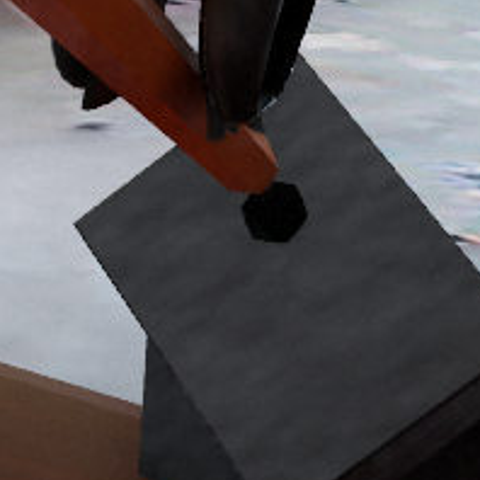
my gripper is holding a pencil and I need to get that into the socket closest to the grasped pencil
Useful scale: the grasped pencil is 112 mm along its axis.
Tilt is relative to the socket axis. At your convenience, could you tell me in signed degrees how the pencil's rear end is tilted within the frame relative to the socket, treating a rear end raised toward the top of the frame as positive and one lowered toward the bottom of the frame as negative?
-5°
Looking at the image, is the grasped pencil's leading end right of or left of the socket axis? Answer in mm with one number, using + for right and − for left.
2.6
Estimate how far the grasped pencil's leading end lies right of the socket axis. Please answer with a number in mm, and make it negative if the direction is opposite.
2.6
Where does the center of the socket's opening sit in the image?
(274, 211)
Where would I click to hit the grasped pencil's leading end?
(270, 188)
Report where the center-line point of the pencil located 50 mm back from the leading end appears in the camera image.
(190, 105)
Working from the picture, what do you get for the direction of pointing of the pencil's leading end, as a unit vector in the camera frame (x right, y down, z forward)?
[0.29, 0.24, 0.93]
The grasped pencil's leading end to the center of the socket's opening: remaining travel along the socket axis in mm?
15.1 mm
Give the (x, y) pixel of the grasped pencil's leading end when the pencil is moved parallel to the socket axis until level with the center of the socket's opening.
(291, 213)
